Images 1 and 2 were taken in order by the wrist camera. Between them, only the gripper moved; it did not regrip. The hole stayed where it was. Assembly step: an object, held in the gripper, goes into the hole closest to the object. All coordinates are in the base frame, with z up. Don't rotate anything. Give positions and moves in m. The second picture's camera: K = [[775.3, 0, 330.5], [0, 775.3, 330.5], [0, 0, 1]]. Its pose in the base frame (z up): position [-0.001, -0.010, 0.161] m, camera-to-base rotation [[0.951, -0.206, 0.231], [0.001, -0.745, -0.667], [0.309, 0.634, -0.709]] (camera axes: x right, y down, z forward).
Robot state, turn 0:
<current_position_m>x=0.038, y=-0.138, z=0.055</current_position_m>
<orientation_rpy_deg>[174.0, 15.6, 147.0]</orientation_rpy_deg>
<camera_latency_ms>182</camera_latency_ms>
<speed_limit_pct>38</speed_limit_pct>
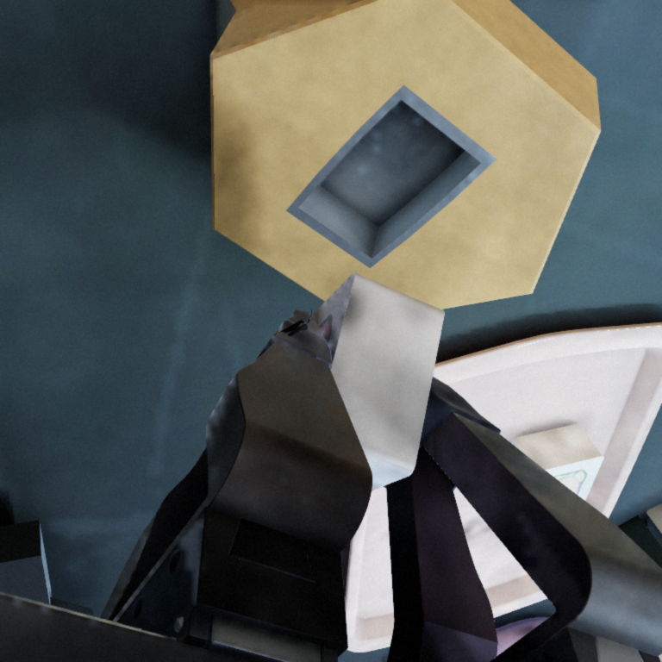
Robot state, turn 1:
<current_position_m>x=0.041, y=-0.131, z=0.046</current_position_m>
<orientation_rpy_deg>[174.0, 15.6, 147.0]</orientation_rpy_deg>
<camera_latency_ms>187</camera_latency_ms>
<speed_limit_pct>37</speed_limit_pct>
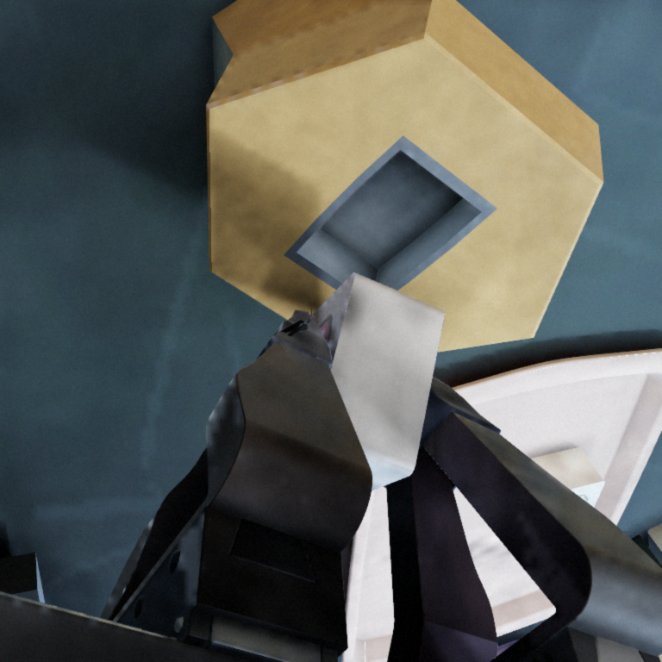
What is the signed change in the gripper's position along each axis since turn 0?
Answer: x=0.003, y=0.007, z=-0.009

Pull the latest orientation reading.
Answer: [174.0, 15.6, 147.0]
